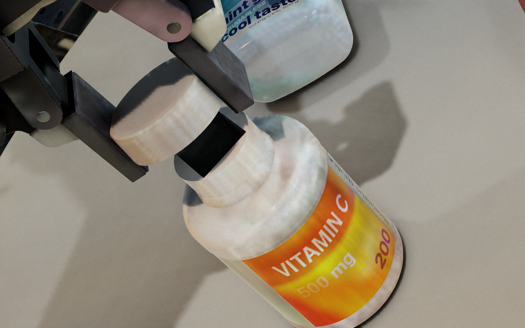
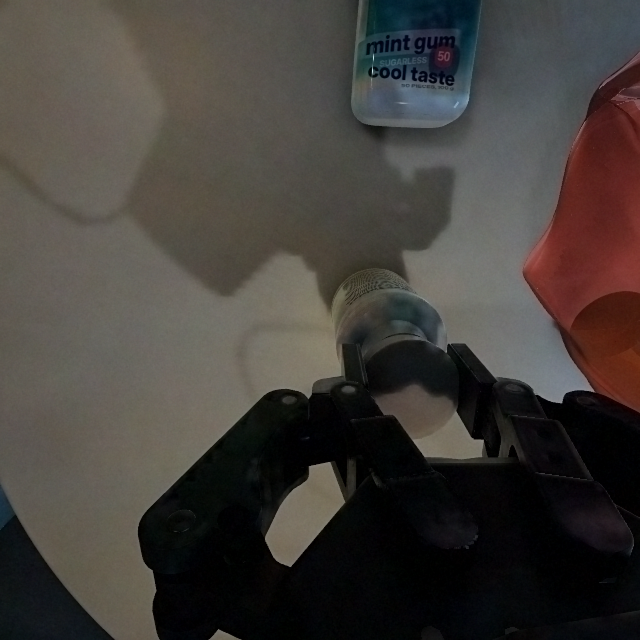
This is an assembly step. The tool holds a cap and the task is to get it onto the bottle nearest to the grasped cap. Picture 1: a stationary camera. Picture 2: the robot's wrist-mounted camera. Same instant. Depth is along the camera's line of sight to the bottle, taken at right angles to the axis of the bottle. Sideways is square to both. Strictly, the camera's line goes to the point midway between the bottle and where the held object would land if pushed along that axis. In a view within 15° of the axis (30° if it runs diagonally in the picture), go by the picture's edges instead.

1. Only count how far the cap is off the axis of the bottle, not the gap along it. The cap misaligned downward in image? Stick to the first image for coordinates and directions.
Yes

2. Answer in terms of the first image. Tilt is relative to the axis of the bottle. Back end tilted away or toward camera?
away

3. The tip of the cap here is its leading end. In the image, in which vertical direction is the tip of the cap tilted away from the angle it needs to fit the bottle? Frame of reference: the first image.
Down

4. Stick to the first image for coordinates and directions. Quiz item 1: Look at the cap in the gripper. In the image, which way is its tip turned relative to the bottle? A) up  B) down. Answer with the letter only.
B
